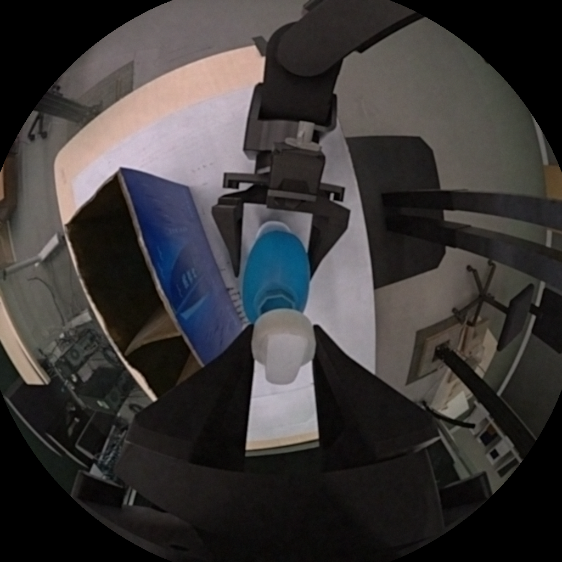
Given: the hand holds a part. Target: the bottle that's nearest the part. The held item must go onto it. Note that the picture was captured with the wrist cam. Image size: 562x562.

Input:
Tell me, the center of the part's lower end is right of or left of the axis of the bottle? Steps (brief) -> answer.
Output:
Leading end at [283, 331], bottle at [277, 312]
Gap along the axis ≈ 26.6 mm
Pushed straight on, it lands at [280, 309]
Its miss has a component of 3.6 px right
Scale that way ≈ 1.54 px/mm
Offset = 3.6 / 1.54 = 2.3 mm
Answer: right
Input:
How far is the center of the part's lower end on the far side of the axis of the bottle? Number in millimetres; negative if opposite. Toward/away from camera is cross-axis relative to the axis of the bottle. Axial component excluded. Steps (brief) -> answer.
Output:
Leading end at [283, 331], bottle at [277, 312]
Gap along the axis ≈ 26.6 mm
Pushed straight on, it lands at [280, 309]
Its miss has a component of 3.4 px towards the camera
Scale that way ≈ 1.36 px/mm
Offset = 3.4 / 1.36 = 2.5 mm
Answer: -2.5
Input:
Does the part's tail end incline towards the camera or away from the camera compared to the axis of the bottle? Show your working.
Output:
If it were straight, the part would be seen about 33° from end-on
It's seen about 45° from end-on
Its tail end leans 45 - 33 = 12° away from the camera, so its leading end points towards the camera
Answer: away
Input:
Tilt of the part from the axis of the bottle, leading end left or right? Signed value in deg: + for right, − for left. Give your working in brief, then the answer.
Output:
Leading end at [283, 331]
20 mm back along its center line: [283, 361]
If it were straight, that would be at [286, 355]
The difference has a component of 3.7 px left
At about 2.19 px/mm, that's 3.7 / 2.19 = 1.7 mm
Its tail end leans asin(1.7 / 20) = 5° that way, so its leading end points right
Answer: +5
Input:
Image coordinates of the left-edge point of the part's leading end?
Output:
[254, 332]
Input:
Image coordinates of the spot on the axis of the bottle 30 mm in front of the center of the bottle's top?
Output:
[279, 339]
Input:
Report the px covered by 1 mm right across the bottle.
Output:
1.5
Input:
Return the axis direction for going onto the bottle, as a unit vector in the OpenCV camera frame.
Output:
[-0.06, -0.33, 0.94]
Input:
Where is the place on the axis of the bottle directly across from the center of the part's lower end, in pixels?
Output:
[279, 335]
